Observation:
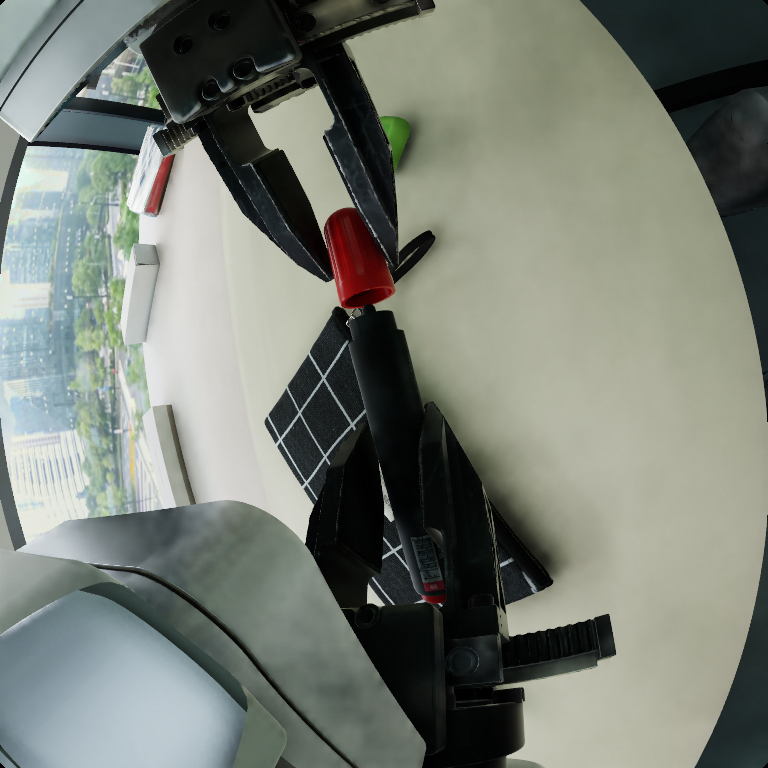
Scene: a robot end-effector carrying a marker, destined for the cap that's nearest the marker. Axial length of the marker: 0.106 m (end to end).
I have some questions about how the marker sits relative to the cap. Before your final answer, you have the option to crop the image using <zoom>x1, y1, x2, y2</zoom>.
<zoom>260, 240, 490, 470</zoom>
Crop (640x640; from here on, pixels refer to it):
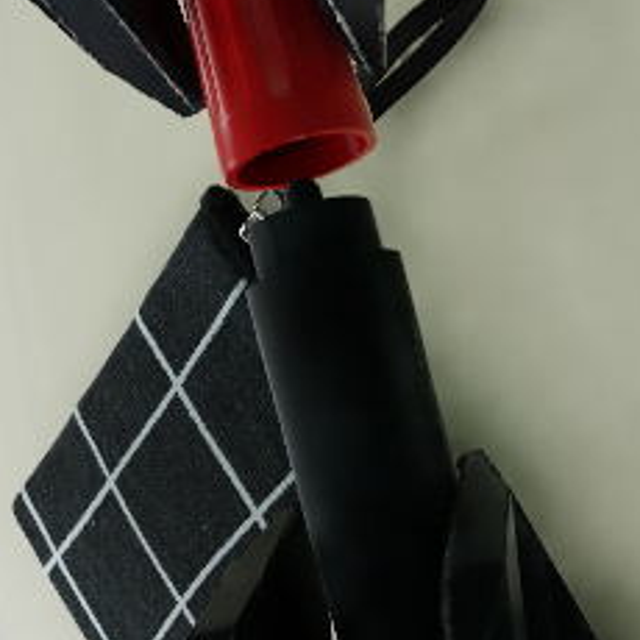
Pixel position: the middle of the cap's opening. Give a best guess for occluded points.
[301, 161]
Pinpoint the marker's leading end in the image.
[298, 177]
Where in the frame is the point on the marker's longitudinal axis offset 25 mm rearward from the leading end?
[350, 377]
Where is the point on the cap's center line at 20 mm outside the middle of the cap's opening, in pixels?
[346, 315]
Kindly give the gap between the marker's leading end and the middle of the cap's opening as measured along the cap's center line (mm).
2.4
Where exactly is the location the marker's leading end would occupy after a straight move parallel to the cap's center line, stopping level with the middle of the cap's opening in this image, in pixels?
[293, 159]
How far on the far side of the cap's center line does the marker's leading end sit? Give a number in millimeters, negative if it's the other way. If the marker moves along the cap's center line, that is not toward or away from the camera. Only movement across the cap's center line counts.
-1.4
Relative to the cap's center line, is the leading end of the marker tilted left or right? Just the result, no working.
right
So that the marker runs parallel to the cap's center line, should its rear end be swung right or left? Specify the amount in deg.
2 degrees right
